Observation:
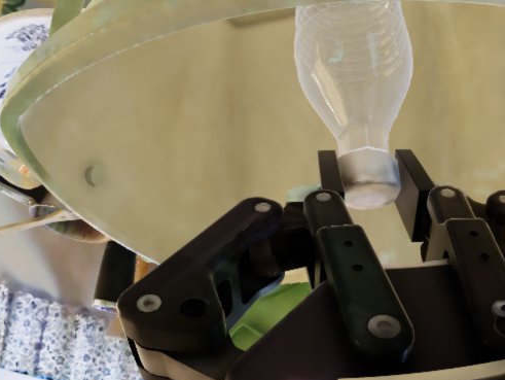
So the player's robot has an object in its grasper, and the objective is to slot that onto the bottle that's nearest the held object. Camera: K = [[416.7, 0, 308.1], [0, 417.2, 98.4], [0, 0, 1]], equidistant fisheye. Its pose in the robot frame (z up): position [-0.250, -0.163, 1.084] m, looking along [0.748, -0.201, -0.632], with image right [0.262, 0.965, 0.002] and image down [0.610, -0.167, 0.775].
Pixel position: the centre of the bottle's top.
(364, 160)
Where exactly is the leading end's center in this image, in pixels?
(364, 165)
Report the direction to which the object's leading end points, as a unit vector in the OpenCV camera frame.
[-0.01, -0.78, 0.62]
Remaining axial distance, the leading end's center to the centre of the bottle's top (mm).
8.4 mm
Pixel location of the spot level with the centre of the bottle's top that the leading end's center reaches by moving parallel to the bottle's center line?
(362, 148)
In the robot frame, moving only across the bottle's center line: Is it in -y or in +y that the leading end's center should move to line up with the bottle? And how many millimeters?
-y, 0.8 mm
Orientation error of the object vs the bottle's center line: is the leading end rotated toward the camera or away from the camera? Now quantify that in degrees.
toward, 1°
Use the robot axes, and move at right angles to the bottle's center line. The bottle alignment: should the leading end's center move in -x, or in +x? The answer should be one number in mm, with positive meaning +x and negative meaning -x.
10.1
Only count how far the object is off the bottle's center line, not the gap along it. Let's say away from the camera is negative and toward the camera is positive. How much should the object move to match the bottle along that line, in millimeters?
-10.1 mm
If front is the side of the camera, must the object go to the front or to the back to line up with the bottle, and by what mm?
To the back, 10.1 mm.
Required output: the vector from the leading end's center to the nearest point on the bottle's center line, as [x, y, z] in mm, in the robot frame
[10.1, -0.8, 0.0]
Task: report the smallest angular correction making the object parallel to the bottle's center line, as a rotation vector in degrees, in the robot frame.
[0, -1, 0]
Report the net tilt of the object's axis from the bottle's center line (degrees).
1°
